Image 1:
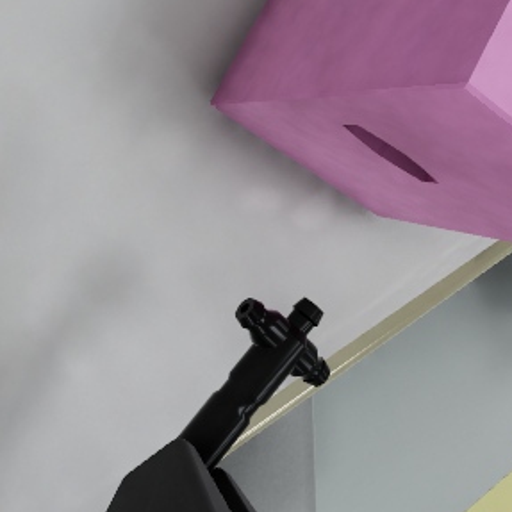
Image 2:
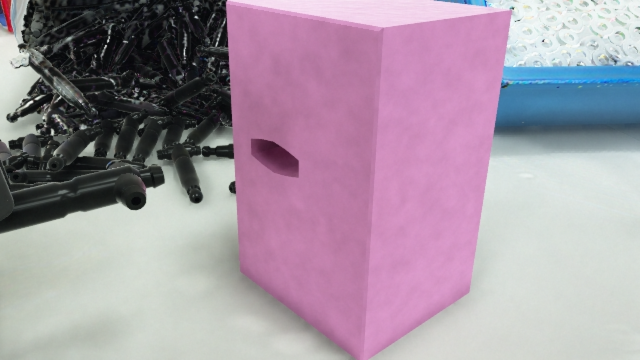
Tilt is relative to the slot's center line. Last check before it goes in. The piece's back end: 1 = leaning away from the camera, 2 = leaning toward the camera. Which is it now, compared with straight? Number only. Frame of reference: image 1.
2
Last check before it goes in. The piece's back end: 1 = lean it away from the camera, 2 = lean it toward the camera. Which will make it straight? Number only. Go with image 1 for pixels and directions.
1
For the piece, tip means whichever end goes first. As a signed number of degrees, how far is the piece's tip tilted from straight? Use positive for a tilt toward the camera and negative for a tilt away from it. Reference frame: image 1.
-3°
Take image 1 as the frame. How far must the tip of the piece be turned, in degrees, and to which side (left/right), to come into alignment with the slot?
11 degrees, left
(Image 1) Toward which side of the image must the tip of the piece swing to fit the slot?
Left
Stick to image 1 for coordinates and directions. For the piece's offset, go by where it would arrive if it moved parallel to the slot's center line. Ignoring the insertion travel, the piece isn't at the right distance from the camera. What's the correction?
Move it farther from the camera.
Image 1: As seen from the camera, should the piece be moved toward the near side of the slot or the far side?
far
